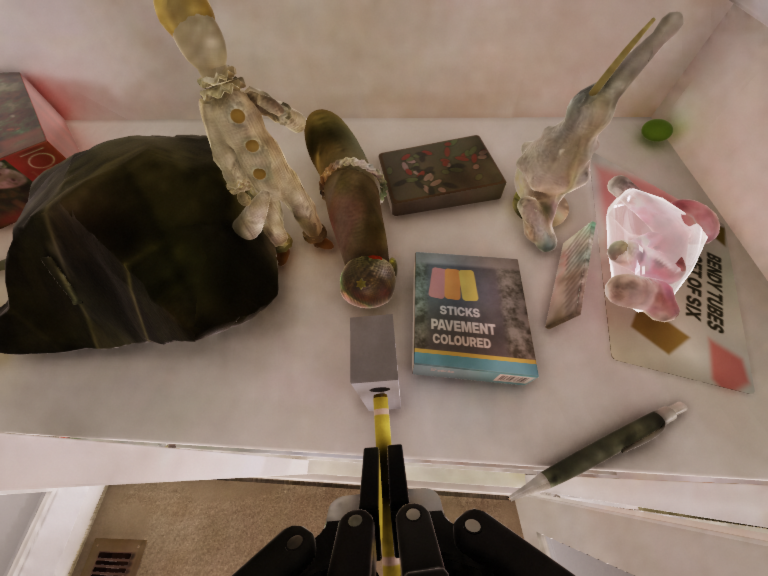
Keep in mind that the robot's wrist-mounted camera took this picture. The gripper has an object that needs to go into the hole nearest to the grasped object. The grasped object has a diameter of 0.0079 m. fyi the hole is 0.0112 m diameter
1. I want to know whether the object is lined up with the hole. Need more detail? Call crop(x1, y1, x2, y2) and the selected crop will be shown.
crop(330, 380, 430, 480)
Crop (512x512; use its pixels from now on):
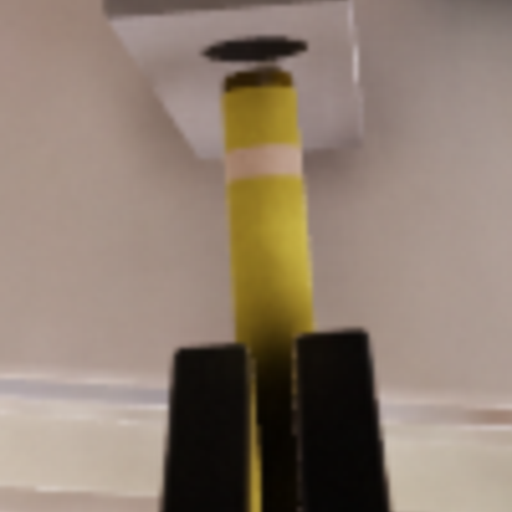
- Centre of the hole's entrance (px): [254, 50]
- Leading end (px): [257, 75]
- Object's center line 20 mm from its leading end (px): [271, 284]
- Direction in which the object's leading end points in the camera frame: [-0.08, -0.85, 0.52]
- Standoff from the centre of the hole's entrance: 2.1 mm
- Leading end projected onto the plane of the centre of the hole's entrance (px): [256, 54]

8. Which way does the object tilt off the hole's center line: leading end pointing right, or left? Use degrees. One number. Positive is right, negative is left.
-1

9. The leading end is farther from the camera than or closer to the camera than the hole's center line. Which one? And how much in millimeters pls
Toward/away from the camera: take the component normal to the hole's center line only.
Can't tell exactly from this view: somewhere between 5.0 mm closer and 5.0 mm farther. A closer look or another angle would help.

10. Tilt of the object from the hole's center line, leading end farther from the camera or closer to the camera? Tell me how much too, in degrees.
0 deg
